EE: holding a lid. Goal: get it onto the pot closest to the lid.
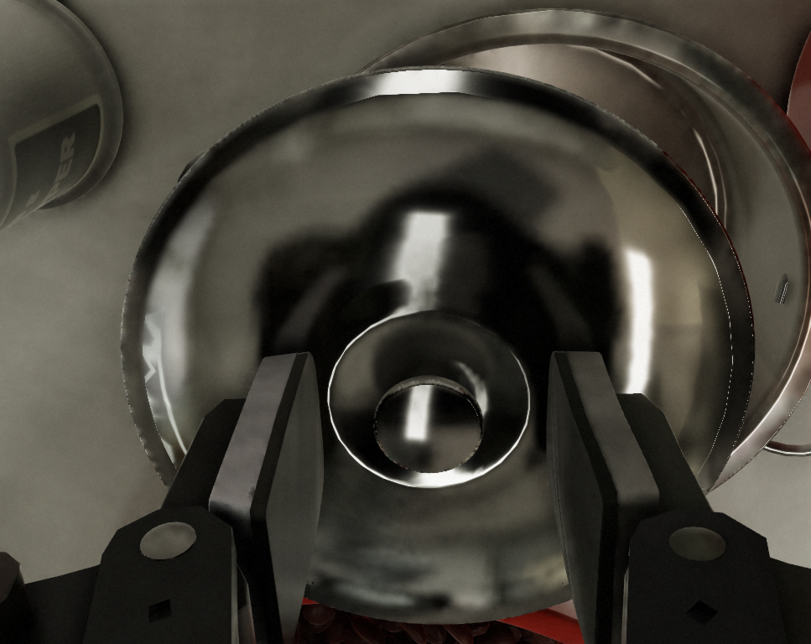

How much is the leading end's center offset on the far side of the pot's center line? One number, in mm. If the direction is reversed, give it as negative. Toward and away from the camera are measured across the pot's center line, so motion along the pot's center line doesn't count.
0.7
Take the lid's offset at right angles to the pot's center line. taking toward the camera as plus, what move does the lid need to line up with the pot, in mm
+0.7 mm
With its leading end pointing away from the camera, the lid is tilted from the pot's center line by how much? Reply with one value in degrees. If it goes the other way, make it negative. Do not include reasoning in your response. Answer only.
0
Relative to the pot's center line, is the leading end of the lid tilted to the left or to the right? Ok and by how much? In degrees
1° left
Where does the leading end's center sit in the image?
(429, 386)
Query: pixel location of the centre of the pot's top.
(530, 315)
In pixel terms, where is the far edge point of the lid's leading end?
(444, 621)
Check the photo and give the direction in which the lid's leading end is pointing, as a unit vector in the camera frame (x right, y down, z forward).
[0.07, -0.43, 0.90]
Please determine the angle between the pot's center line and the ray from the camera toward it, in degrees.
26
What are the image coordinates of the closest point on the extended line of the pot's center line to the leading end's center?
(539, 379)
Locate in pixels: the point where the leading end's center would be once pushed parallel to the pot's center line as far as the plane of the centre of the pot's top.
(434, 322)
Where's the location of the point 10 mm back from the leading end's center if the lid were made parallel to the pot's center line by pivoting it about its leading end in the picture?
(426, 422)
